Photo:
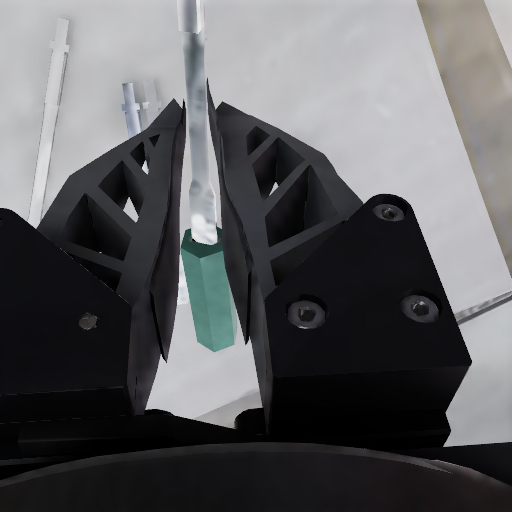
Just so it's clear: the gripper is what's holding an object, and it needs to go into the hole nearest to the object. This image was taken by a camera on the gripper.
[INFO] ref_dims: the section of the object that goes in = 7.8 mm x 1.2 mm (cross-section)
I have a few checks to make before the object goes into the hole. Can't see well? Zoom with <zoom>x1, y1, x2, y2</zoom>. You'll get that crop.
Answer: <zoom>140, 170, 260, 290</zoom>
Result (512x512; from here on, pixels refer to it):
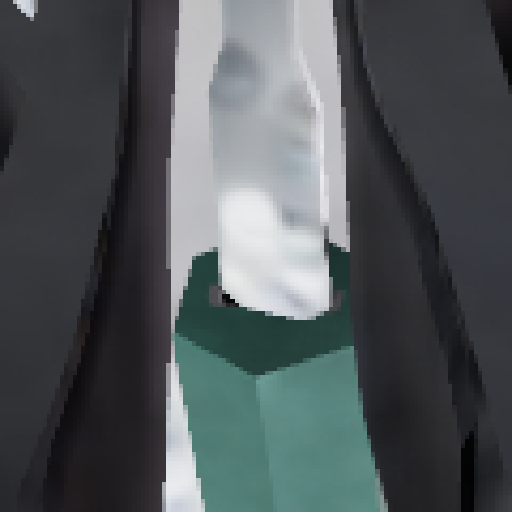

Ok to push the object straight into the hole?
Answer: Not yet. Swing the object's tail end 3° left, pivoting on its leading end. Roll it 10° counterclockwise, as seen from its tail end. Shift the object 4 mm away from the camera. Then push it straight in.

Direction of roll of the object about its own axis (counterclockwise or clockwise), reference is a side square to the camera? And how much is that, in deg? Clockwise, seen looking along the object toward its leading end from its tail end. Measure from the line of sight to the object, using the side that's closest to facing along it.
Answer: 22° clockwise

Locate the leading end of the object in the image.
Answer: (275, 310)

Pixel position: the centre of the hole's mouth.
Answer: (275, 298)

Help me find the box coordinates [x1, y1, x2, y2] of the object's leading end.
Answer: [223, 293, 329, 325]

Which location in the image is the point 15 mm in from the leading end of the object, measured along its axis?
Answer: (266, 149)

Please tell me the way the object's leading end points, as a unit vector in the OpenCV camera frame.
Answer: [-0.02, 0.70, 0.71]

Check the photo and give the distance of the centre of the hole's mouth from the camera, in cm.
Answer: 18.5 cm

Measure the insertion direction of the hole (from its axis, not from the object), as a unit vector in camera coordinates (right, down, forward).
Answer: [0.03, 0.68, 0.73]

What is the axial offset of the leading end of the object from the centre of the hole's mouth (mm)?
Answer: 3

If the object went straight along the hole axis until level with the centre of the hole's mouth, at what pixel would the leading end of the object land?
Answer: (279, 341)

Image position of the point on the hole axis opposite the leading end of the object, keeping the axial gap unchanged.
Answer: (271, 267)
